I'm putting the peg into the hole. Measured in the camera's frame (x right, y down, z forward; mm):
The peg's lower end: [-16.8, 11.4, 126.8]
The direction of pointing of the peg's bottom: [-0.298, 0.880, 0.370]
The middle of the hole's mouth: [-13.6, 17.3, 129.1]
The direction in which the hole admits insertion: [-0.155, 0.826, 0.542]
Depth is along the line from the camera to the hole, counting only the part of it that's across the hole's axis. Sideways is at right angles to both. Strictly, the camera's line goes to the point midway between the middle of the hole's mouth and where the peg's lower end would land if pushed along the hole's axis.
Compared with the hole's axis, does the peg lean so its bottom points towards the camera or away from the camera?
Towards

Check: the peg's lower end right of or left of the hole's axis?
Left

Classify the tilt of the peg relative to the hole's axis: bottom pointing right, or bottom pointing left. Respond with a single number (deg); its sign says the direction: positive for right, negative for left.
-9

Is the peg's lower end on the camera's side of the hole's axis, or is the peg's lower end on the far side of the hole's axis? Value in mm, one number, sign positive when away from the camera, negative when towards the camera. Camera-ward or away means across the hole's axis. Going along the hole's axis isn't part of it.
+1.4
